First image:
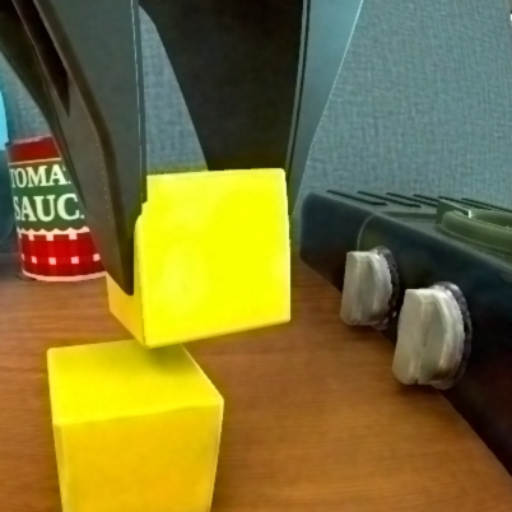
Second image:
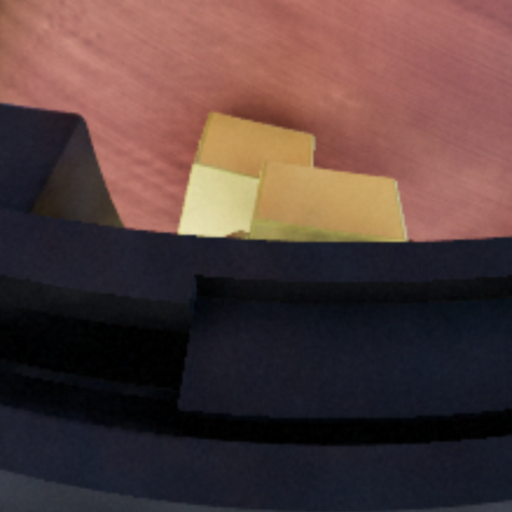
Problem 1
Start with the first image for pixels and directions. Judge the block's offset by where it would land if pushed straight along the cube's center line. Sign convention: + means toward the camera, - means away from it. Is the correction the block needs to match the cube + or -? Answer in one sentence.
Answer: The correction is +.
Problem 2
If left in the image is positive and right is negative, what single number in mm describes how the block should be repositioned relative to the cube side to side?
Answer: +13.6 mm
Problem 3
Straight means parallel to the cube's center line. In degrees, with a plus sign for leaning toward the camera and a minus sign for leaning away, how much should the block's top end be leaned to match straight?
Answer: +4.8°
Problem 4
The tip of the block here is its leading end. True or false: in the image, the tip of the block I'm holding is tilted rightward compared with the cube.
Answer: True
